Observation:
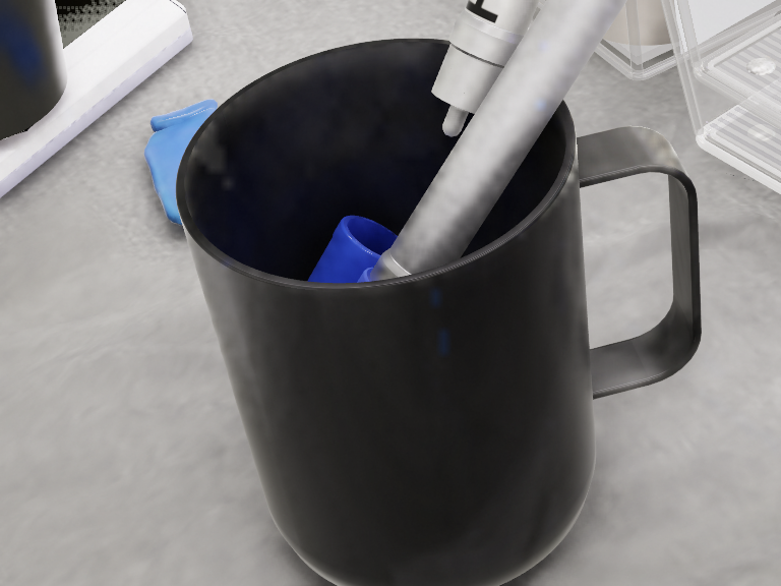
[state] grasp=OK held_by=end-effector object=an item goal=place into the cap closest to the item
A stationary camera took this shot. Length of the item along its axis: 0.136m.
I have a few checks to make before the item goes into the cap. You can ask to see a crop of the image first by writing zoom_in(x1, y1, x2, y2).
zoom_in(230, 0, 690, 460)
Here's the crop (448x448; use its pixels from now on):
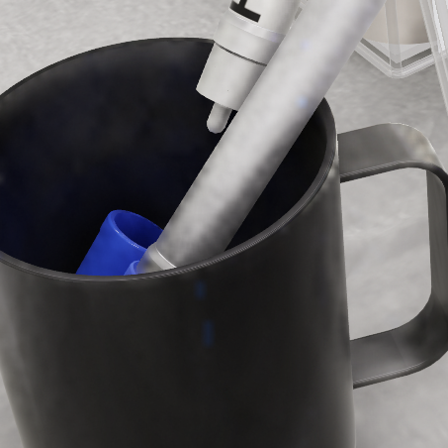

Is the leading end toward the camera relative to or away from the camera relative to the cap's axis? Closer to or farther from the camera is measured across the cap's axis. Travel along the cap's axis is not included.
toward

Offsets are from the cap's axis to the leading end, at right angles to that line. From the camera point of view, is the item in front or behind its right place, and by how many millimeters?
In front, 7.5 mm

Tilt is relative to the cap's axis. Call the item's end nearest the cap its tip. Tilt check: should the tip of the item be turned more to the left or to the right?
left

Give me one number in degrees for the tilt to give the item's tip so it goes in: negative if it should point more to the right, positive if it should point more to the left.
+9°

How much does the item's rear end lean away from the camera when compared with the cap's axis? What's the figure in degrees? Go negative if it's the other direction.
7

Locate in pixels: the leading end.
(212,132)

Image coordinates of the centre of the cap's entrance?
(143,232)

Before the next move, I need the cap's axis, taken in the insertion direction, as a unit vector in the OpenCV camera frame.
[-0.48, 0.78, 0.40]

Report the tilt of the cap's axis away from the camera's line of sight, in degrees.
68 degrees

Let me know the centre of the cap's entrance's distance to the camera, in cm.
40.1 cm

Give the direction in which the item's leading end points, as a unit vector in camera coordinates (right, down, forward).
[-0.37, 0.89, 0.28]

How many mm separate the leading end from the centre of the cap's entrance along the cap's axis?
31.5 mm

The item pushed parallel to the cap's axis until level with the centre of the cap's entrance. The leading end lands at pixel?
(142,247)
